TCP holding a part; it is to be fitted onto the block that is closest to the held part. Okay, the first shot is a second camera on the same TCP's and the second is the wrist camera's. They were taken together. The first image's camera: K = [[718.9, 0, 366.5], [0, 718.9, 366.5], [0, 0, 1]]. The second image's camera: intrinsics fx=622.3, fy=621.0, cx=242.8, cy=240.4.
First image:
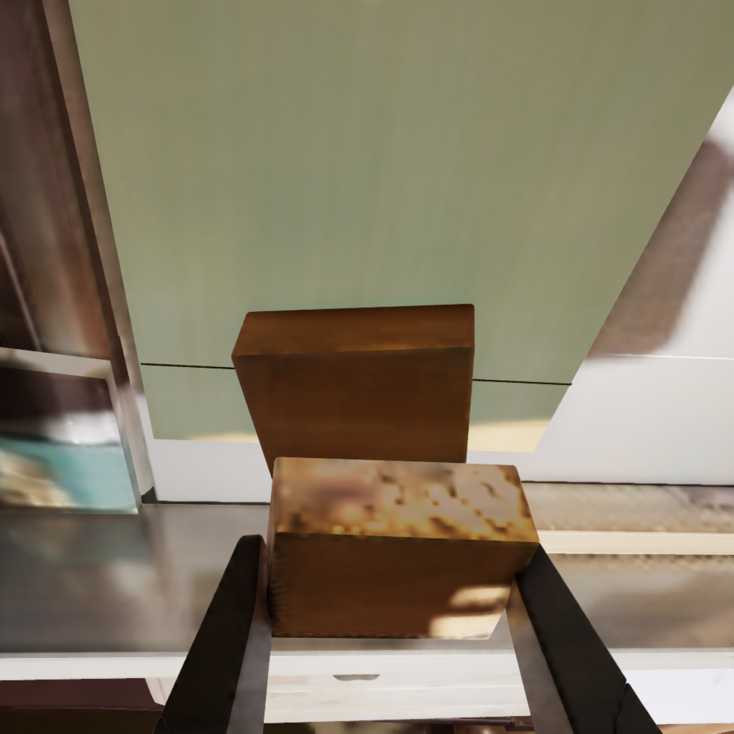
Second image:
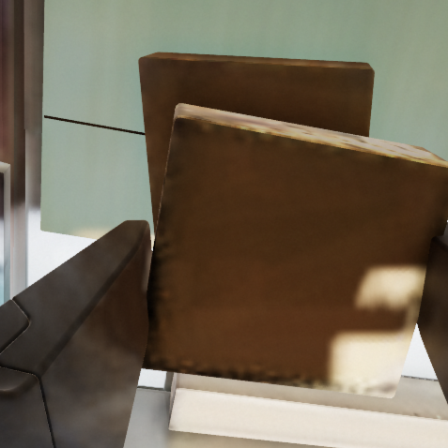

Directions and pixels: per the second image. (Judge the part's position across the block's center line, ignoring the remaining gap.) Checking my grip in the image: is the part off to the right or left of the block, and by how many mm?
Right, 1.9 mm
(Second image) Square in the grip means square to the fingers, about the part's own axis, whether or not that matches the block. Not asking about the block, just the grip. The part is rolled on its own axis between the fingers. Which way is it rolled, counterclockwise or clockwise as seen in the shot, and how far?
Clockwise, 11°
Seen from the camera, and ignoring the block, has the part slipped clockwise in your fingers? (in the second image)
Yes
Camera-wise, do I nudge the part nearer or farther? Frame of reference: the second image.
nearer
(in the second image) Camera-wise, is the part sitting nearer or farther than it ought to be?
farther
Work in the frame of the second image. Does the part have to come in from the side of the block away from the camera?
Yes
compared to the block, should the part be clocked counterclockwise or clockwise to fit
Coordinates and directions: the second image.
counterclockwise
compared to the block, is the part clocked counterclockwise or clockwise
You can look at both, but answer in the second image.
clockwise
